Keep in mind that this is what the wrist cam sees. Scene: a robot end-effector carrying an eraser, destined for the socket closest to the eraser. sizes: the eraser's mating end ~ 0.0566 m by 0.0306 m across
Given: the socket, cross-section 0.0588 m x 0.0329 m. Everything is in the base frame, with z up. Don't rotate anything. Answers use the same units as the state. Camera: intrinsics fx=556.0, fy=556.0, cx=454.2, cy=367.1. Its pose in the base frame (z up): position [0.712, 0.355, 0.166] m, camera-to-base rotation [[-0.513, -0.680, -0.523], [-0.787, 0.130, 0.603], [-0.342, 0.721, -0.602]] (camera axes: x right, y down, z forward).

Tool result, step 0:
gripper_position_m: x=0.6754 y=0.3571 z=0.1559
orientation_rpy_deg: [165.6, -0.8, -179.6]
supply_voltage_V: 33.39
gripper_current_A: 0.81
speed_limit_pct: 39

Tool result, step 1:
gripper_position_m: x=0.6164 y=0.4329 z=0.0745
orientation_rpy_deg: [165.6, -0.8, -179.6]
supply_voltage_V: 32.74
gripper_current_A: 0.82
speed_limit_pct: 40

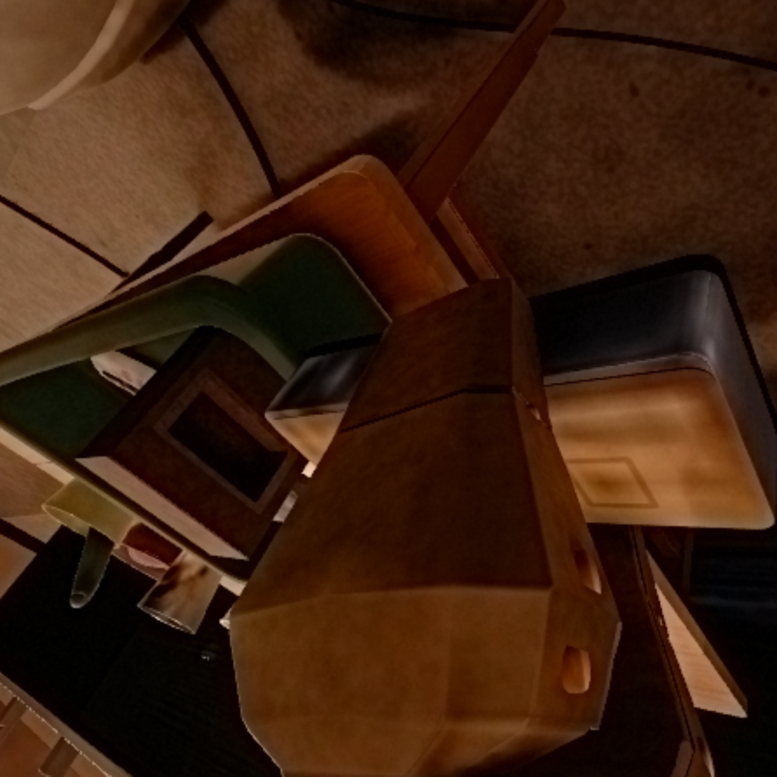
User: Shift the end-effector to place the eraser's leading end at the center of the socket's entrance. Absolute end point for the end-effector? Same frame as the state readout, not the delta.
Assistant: x=0.5983 y=0.5412 z=0.0578
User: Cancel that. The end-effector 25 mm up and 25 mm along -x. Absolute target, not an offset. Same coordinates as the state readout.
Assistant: x=0.5914 y=0.4329 z=0.0995
